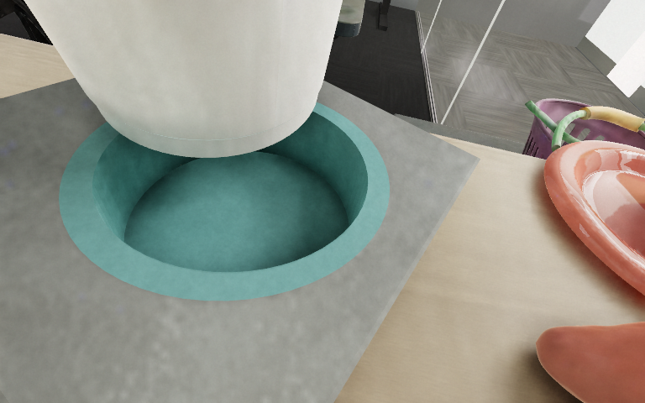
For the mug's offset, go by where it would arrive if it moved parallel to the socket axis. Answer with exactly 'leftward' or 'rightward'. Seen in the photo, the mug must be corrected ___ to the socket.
rightward

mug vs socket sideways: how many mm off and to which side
6 mm, left

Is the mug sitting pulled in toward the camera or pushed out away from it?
Pushed out away from the camera, 31 mm.

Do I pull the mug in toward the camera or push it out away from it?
Pull it in toward the camera, 31 mm.

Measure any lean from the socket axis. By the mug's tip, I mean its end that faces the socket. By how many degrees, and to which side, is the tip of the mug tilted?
2.2° to the right

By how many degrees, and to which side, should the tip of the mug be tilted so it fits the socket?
2.2° to the left

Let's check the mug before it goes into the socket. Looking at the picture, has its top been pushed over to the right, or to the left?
Left

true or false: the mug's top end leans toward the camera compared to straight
true

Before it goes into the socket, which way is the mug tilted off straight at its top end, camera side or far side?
Camera side

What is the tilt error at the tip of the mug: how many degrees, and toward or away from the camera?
9.4° away from the camera
